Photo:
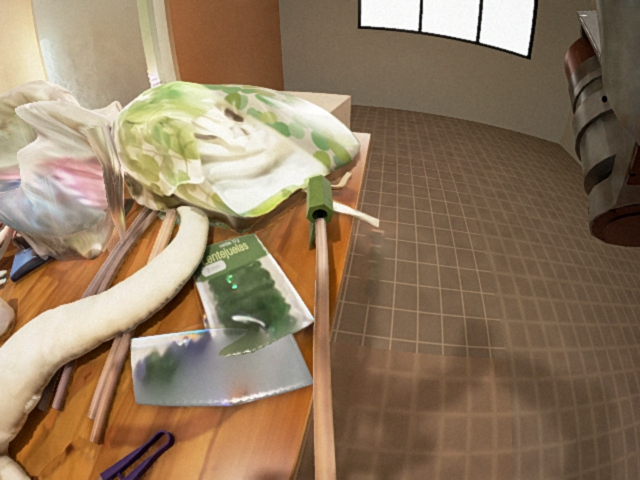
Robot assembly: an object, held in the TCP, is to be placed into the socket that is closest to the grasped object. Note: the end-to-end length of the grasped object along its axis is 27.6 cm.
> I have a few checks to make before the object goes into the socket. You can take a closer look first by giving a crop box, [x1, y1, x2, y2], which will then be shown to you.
[270, 180, 370, 280]
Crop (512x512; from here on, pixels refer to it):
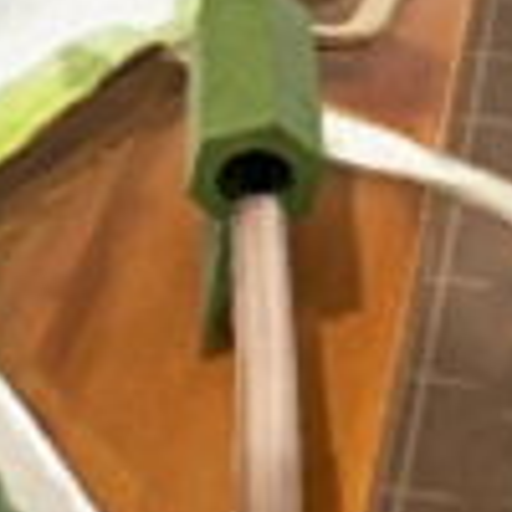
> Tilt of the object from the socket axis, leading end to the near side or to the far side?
far side
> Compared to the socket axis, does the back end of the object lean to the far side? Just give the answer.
no
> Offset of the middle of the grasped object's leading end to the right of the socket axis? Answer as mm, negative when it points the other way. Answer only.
0
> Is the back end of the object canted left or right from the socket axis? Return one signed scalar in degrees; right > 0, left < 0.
-0.4
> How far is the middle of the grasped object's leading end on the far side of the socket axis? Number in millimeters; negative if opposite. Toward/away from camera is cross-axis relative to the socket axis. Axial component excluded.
3
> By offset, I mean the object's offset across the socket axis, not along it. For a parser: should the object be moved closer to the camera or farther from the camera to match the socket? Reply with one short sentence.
It should be moved closer to the camera.
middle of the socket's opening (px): (255, 180)
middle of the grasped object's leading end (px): (258, 214)
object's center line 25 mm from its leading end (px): (260, 298)
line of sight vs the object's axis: 32.7°
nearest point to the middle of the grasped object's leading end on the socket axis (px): (256, 202)
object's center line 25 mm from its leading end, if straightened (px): (262, 311)
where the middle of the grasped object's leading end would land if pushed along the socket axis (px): (257, 193)
